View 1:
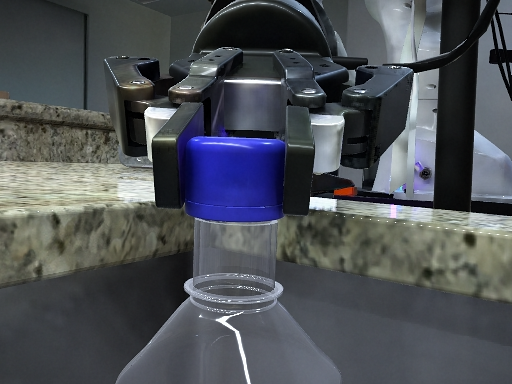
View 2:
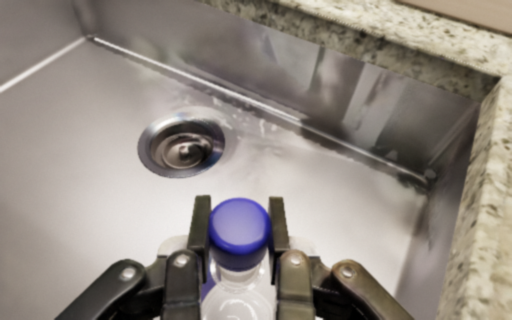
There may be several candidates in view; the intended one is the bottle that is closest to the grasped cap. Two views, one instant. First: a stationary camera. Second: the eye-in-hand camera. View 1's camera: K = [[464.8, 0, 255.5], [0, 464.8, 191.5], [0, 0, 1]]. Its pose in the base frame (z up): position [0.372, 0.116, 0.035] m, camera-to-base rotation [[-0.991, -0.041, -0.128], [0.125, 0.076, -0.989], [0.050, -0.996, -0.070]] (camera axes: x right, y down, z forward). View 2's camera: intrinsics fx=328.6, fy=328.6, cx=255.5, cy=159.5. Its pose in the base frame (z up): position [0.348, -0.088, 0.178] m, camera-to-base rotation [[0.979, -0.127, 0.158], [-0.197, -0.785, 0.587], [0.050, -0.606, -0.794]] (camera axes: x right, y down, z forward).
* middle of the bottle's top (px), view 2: [238, 250]
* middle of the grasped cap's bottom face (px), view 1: [235, 212]
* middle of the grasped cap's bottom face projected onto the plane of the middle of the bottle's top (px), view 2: [238, 245]

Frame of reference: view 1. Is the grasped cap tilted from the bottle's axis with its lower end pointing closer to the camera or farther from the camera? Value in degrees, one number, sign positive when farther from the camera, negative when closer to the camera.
3
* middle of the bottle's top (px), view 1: [236, 219]
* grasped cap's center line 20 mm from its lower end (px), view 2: [239, 223]
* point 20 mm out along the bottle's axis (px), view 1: [239, 153]
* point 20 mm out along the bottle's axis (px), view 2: [238, 234]
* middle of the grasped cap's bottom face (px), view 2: [238, 243]
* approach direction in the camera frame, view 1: [-0.05, 1.00, 0.07]
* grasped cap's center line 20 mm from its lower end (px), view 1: [237, 145]
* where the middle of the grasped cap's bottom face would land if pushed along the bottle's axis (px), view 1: [235, 220]
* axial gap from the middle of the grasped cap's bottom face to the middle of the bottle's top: 2.3 mm

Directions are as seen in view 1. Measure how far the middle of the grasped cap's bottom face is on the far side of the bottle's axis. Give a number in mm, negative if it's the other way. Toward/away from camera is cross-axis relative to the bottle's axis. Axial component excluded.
-2.9

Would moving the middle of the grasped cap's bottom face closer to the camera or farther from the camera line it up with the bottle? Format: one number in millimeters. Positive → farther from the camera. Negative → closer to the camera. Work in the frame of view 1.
2.9

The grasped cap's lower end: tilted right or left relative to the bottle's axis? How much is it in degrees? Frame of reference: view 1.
right, 1°

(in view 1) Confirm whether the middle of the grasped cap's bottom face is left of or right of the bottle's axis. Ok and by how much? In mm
left, 0.4 mm
